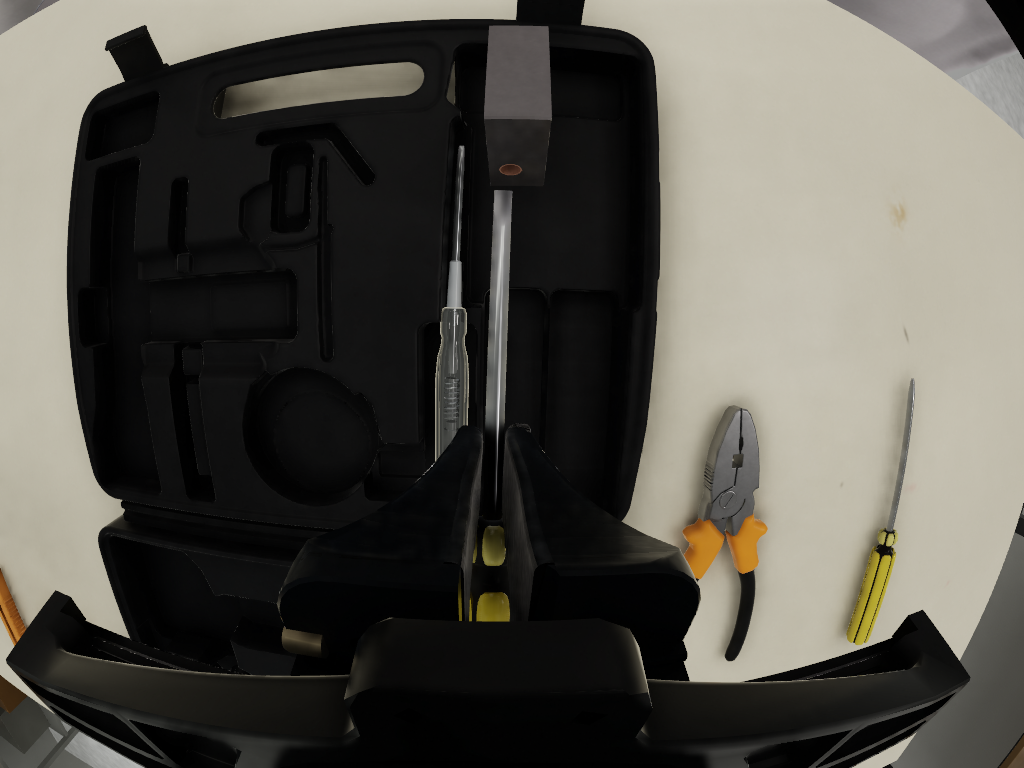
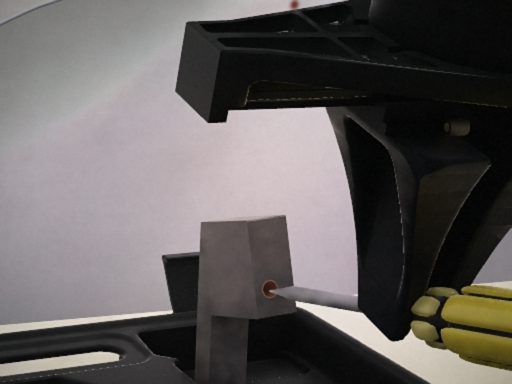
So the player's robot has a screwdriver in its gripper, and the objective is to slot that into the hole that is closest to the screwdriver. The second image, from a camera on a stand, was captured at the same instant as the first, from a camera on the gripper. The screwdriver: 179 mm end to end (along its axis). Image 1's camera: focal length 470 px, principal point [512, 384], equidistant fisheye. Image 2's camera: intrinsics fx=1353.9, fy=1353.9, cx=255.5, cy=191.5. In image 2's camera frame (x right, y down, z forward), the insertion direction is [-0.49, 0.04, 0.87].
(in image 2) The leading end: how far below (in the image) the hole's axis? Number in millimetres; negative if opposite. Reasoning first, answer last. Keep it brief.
Leading end at [275, 290], hole at [270, 289]
Gap along the axis ≈ 7.2 mm
Pushed straight in, it lands at [265, 289]
Its miss has a component of 1.1 px down in the image
Scale that way ≈ 2.84 px/mm
Offset = 1.1 / 2.84 = 0.4 mm
Final answer: 0.4

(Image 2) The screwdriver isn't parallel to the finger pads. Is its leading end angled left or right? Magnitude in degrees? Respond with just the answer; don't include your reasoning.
0°

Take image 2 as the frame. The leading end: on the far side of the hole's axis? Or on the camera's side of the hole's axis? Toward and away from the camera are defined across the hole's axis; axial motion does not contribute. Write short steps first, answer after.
Image 2: leading end at [275, 290], hole at [270, 289]
Image 1: leading end at [503, 191], hole at [510, 169]
Let g be the gap along the axis, d the offset away from image 2's camera, and s the offset downward in image 2
s ≈ 0.4 mm
In image 2 it looks 2.0 mm out along the axis: 0.5 g + 0.86 d = 2.0
In image 1 it looks 6.2 mm out along the axis: 0.86 g + 0.09 d + 0.51 s = 6.2
Solving: g = 7.2 mm, d = -1.8 mm
Final answer: camera's side

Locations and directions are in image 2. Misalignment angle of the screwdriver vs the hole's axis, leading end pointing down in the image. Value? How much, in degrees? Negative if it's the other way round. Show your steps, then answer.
Leading end at [275, 290]
50 mm back along its center line: [354, 303]
If it were straight, that would be at [355, 294]
The difference has a component of 8.9 px down in the image
At about 3.17 px/mm, that's 8.9 / 3.17 = 2.8 mm
Its rear end leans asin(2.8 / 50) = 3° that way, so its leading end points up in the image
Final answer: -3

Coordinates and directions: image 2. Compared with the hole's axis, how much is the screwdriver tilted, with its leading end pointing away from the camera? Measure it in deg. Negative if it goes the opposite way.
0
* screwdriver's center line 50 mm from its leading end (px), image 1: [496, 367]
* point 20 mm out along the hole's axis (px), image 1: [509, 231]
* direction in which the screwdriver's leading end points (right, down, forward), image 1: [0.03, -1.00, 0.04]
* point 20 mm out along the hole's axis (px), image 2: [299, 290]
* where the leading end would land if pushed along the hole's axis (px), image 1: [503, 169]

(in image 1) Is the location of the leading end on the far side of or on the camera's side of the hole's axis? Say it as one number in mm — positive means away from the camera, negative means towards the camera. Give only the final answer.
0.1

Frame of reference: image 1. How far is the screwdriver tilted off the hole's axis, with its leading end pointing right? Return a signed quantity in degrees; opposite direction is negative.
1
